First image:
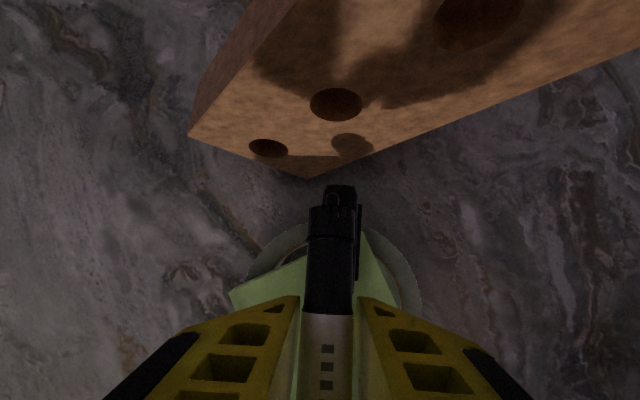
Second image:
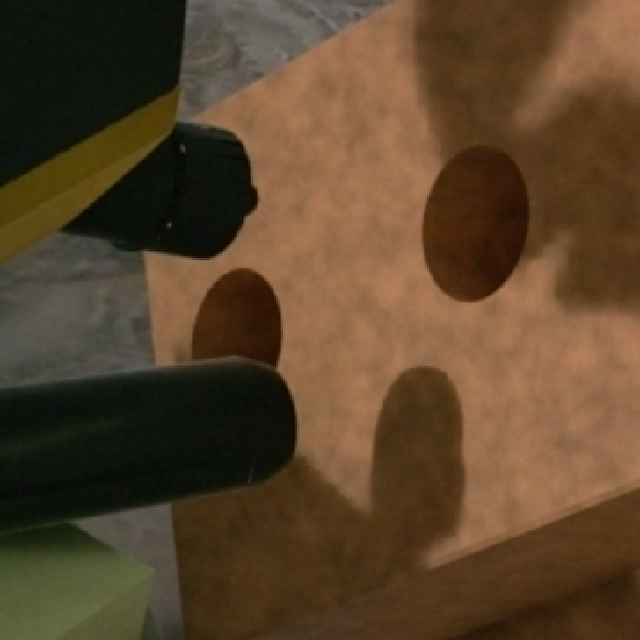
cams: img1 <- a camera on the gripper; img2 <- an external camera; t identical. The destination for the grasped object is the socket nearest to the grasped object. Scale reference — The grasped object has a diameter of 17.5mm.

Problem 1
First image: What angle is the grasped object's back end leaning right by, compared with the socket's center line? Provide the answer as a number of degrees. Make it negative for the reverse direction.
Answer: 0
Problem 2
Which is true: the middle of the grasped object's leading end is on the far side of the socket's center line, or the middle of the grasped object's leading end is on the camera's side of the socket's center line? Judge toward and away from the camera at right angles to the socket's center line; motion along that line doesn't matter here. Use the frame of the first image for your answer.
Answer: Far side
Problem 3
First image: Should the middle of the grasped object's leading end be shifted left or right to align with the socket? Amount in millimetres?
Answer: 0 mm
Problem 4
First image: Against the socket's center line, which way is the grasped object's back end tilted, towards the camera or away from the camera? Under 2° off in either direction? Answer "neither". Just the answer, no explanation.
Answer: neither
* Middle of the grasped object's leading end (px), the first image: (332, 193)
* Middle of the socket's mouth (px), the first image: (336, 106)
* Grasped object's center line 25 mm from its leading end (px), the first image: (329, 262)
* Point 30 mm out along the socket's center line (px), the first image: (333, 175)
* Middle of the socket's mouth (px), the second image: (474, 223)
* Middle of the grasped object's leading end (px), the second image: (255, 201)
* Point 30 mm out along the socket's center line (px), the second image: (298, 194)
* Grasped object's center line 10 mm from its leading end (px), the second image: (191, 189)
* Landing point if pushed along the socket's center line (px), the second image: (469, 235)
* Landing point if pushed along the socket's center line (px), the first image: (336, 109)
